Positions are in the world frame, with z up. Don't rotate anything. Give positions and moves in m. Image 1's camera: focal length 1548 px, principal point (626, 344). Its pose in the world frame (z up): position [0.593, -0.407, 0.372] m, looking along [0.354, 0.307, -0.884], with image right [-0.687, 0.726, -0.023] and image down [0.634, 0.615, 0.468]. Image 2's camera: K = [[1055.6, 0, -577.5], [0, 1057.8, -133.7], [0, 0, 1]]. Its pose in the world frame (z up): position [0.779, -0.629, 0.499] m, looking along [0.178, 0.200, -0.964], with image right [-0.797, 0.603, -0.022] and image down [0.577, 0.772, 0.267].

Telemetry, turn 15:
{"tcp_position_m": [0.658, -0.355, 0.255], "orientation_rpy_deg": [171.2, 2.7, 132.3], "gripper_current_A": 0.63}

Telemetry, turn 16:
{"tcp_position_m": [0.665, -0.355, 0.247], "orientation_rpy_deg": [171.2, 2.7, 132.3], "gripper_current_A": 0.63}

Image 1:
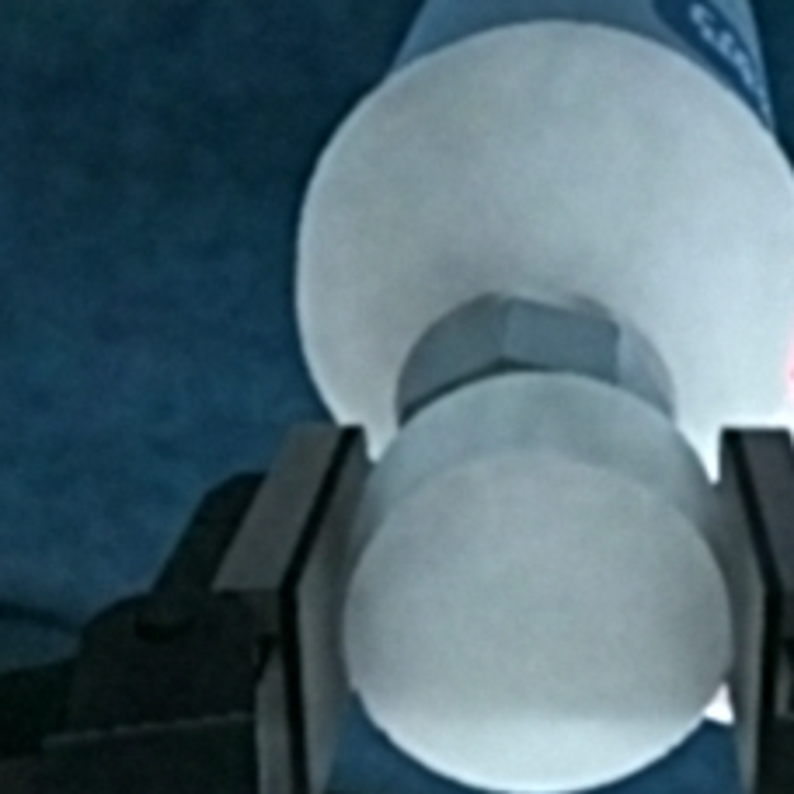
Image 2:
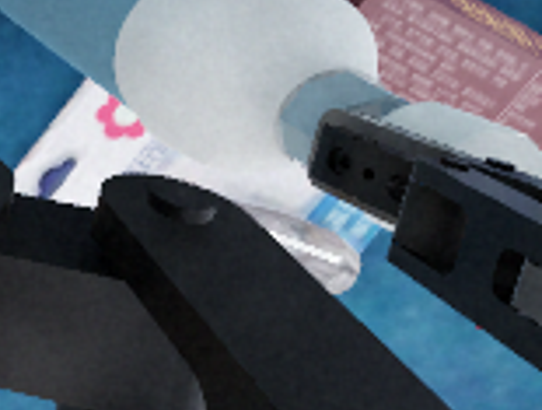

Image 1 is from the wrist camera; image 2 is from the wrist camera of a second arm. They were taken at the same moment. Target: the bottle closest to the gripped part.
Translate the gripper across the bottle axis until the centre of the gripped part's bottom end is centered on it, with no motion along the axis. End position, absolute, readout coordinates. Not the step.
[0.667, -0.357, 0.247]
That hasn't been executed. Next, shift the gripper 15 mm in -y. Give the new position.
[0.665, -0.370, 0.247]
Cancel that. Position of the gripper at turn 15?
[0.658, -0.355, 0.255]
